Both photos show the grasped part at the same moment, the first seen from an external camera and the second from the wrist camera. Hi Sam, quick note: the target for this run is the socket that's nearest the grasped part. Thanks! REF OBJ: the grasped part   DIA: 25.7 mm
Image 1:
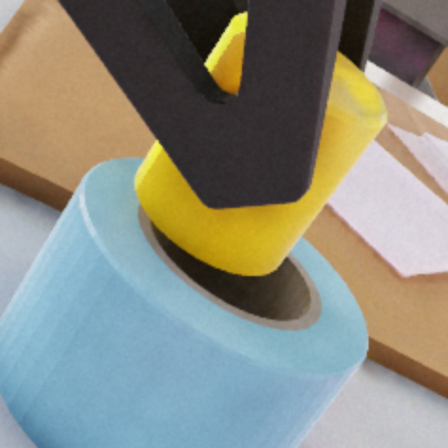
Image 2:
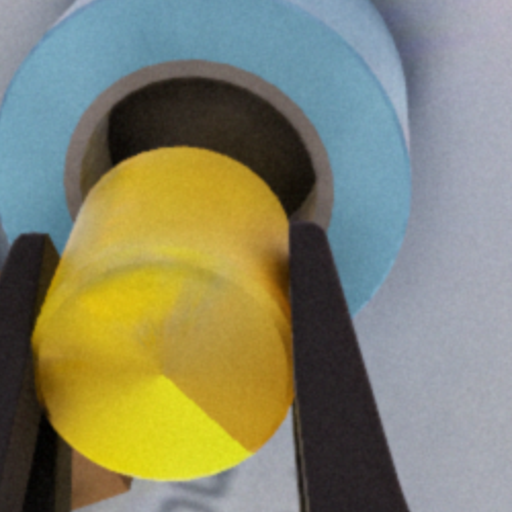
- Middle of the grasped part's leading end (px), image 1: (211, 214)
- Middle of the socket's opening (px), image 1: (232, 256)
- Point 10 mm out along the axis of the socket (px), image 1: (267, 204)
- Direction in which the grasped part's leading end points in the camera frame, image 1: [-0.54, 0.74, 0.39]
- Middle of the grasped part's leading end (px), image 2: (183, 250)
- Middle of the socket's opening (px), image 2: (197, 191)
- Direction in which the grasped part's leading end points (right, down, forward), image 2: [0.01, -0.41, 0.91]
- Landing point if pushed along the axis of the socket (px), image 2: (186, 241)
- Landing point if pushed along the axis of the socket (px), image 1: (202, 228)
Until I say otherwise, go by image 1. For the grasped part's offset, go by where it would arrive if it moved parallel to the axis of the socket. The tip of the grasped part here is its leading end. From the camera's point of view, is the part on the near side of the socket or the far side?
The far side.
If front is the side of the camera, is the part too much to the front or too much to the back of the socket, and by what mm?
Too much to the back, 3 mm.
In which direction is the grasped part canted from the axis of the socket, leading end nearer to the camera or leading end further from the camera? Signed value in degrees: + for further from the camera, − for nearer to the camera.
5
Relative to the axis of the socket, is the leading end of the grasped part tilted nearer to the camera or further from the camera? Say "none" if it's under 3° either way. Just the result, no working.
Further
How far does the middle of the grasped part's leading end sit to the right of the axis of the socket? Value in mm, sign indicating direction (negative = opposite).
-6
